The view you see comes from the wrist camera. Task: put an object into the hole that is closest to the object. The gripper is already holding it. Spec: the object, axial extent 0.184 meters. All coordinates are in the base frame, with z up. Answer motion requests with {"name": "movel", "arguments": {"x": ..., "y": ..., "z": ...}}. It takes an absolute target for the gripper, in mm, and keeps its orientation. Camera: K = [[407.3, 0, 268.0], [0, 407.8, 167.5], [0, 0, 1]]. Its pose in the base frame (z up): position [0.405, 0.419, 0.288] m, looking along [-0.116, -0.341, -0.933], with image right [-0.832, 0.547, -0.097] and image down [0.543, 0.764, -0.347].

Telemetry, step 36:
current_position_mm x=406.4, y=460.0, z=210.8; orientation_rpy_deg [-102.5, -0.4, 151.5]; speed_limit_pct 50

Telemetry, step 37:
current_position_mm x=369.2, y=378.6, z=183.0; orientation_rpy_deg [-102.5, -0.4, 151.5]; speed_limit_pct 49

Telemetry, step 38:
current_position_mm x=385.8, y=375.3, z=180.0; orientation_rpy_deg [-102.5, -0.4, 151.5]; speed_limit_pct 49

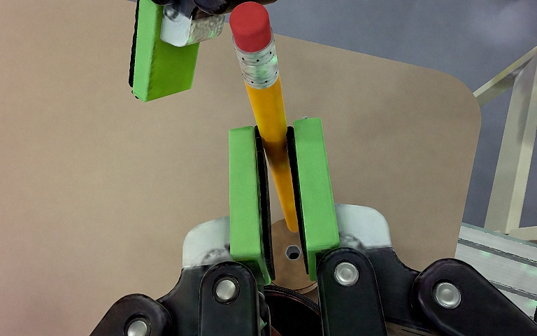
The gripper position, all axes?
x=385.8, y=375.3, z=180.0

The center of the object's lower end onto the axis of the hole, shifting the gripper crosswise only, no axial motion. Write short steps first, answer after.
Now at x=385.8, y=375.3, z=180.0
Move by x=7.5, y=7.7, z=0.0
x: 385.8 + 7.5 = 393.3
y: 375.3 + 7.7 = 383.0
z: 180.0 + 0.0 = 180.0
Answer: {"name": "movel", "arguments": {"x": 393.3, "y": 383.0, "z": 180.0}}
